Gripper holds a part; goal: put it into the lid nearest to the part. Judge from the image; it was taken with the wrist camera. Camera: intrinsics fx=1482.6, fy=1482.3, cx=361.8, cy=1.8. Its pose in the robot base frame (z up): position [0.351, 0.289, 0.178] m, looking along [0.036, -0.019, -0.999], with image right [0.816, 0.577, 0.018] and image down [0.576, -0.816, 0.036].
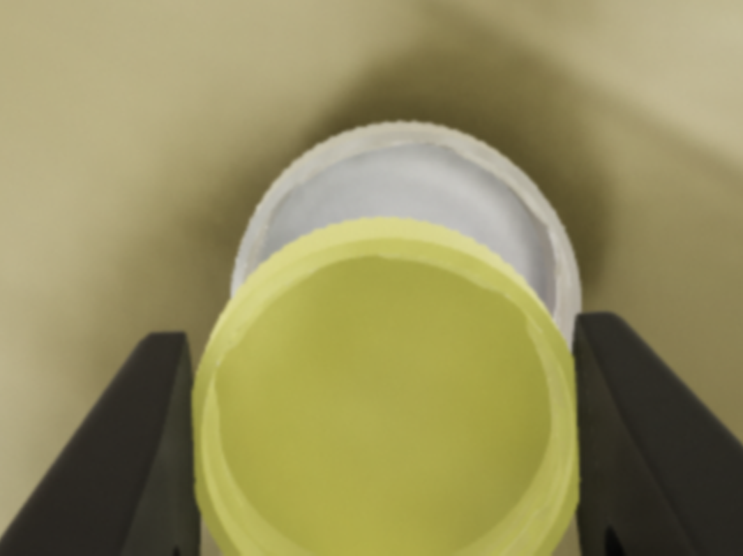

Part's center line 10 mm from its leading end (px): x=388, y=435
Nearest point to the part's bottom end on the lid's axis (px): x=434, y=448
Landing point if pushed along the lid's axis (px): x=370, y=268
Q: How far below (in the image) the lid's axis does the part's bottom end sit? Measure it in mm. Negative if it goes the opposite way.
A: -4
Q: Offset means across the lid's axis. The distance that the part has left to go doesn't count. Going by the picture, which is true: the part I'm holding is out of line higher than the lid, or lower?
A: higher
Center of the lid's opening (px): x=406, y=306
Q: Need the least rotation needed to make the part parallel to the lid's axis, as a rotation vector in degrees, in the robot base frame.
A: [0, 0, 0]
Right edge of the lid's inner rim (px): x=573, y=305
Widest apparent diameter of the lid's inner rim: 333 px
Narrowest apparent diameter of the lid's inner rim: 326 px
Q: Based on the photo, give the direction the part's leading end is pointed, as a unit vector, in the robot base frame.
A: [0.01, 0.00, -1.00]
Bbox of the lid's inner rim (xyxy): [240, 140, 572, 470]
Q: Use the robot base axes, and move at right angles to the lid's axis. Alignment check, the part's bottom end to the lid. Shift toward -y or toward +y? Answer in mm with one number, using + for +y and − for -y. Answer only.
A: -1
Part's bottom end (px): x=384, y=395
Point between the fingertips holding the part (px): x=382, y=382
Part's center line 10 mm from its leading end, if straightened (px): x=388, y=436
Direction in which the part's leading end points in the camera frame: [-0.01, -0.03, 1.00]
